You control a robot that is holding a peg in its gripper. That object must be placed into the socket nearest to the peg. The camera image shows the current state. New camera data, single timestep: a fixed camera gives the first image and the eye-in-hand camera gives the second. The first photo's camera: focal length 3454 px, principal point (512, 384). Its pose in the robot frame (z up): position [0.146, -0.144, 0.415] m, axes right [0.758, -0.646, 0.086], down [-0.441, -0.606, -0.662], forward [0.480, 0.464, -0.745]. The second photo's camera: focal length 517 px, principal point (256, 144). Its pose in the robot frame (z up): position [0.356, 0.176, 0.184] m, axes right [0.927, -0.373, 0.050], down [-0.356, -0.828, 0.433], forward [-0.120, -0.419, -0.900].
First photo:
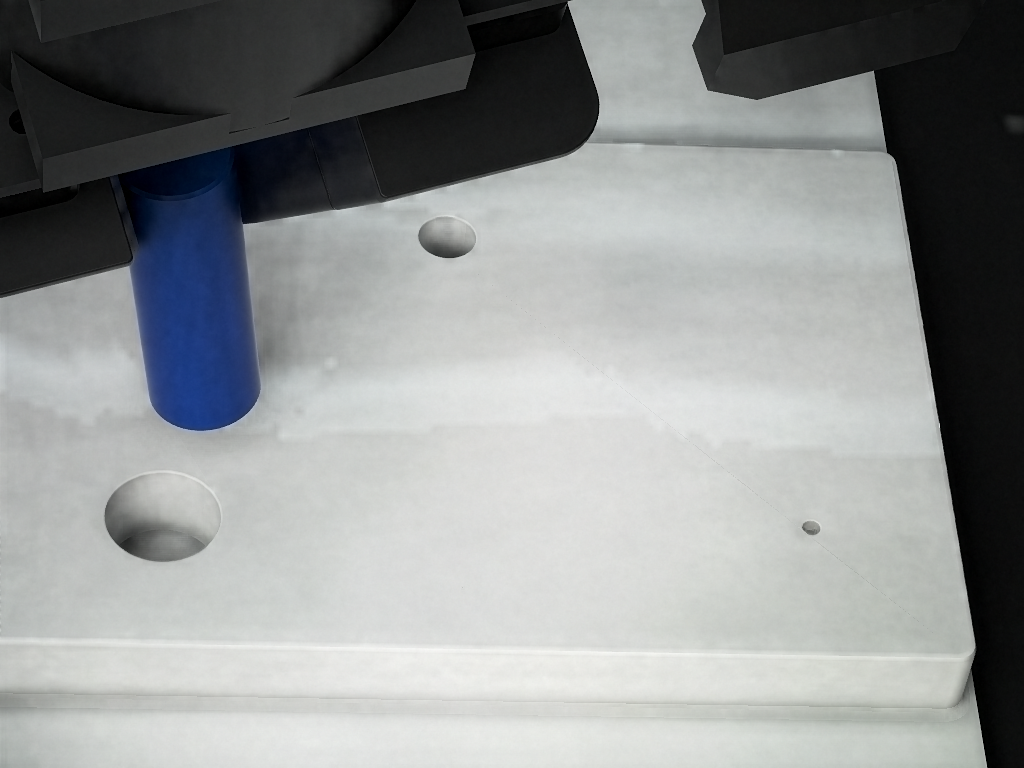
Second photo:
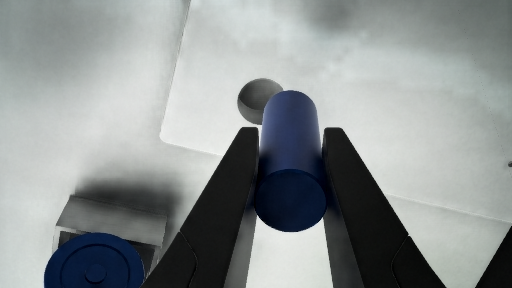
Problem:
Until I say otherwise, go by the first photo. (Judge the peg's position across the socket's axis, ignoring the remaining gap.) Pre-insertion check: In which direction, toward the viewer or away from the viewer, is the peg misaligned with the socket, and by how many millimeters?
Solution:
Away from the viewer, 5.8 mm
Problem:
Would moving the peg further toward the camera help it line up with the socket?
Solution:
Yes
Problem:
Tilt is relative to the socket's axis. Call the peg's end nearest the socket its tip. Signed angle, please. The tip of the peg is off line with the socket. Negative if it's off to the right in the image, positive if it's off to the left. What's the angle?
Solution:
-6°
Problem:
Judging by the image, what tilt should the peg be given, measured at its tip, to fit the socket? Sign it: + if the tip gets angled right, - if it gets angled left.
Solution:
-6°
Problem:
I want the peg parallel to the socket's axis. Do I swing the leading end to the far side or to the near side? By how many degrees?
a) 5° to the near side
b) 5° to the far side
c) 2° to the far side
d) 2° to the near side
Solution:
d
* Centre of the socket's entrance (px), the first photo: (163, 515)
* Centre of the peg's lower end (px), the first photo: (205, 389)
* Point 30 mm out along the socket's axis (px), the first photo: (165, 379)
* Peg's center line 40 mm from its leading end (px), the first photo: (179, 200)
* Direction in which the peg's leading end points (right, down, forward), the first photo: [0.02, 0.64, 0.77]
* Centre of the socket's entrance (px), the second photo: (262, 102)
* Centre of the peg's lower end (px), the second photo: (290, 115)
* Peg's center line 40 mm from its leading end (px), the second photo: (290, 181)
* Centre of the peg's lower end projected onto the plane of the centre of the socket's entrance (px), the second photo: (283, 90)
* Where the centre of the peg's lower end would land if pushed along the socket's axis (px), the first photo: (202, 485)
